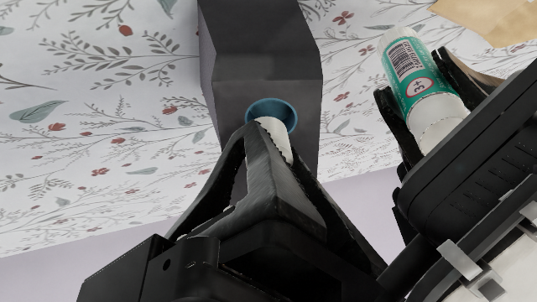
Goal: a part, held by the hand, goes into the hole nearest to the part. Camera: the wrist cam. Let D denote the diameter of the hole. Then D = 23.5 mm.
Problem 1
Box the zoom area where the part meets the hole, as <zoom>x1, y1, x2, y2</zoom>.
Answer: <zoom>210, 80, 330, 200</zoom>
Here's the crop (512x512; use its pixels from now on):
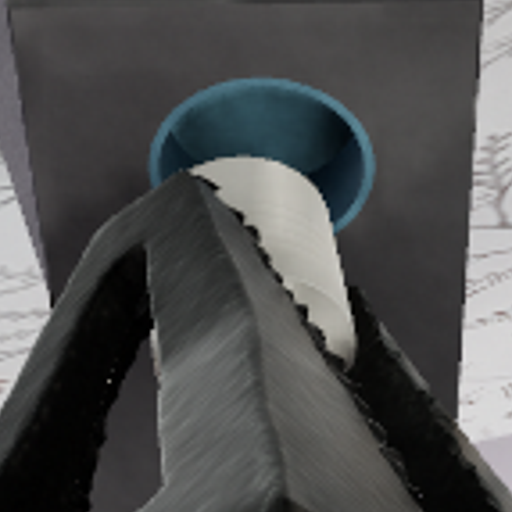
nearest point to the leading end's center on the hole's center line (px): (259, 267)
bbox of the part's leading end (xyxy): [143, 155, 329, 308]

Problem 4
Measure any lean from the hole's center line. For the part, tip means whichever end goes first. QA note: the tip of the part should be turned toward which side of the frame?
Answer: Right

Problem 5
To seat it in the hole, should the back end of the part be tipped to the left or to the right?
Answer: left
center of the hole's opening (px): (261, 169)

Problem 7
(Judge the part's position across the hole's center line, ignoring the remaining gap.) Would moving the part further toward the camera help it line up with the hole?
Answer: No

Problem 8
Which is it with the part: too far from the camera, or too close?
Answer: Too close to the camera, 5 mm.
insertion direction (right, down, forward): [0.02, -0.68, 0.73]
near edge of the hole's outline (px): (264, 86)
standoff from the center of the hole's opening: 17 mm
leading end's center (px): (237, 234)

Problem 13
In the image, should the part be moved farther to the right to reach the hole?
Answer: Yes

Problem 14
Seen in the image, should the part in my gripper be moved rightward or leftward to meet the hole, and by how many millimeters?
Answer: Rightward, 2 mm
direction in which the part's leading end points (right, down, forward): [-0.09, -0.61, 0.79]
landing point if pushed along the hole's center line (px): (240, 136)

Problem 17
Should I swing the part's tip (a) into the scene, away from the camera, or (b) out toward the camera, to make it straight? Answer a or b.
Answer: b

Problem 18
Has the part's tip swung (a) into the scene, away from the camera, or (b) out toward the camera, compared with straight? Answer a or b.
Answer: a
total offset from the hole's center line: 5 mm
